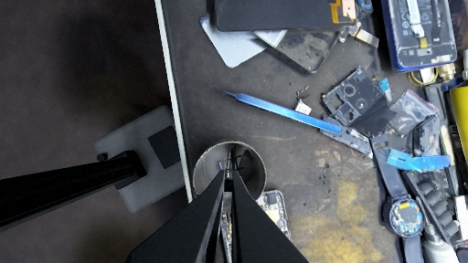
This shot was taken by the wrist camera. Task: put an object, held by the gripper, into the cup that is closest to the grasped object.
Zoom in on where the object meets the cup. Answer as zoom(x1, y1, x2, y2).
zoom(140, 120, 280, 260)
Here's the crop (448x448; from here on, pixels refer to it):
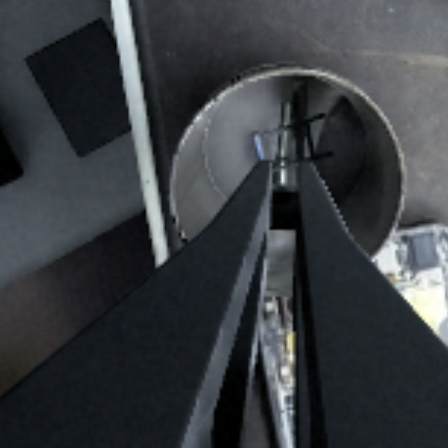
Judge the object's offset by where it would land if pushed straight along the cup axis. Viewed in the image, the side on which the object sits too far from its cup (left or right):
Left
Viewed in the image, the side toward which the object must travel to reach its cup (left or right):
Right
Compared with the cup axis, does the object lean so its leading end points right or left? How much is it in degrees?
Hard to tell from this view: somewhere between 9° left and 25° right. A closer look or another angle would help.
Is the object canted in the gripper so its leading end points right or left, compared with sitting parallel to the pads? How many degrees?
Hard to tell from this view: somewhere between 19° left and 14° right. I'd look again from closer, or from another side.
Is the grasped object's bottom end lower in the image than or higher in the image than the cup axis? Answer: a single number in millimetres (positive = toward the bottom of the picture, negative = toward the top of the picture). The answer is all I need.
3
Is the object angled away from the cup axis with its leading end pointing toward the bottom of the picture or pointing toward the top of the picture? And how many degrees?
Can't tell exactly from this view: somewhere between 23° up and 11° down. I'd look again from closer, or from another side.
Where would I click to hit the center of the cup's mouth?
(288, 182)
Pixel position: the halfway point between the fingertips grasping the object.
(285, 181)
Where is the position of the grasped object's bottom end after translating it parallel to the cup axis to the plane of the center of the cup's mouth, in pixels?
(283, 196)
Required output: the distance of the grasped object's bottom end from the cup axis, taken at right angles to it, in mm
3
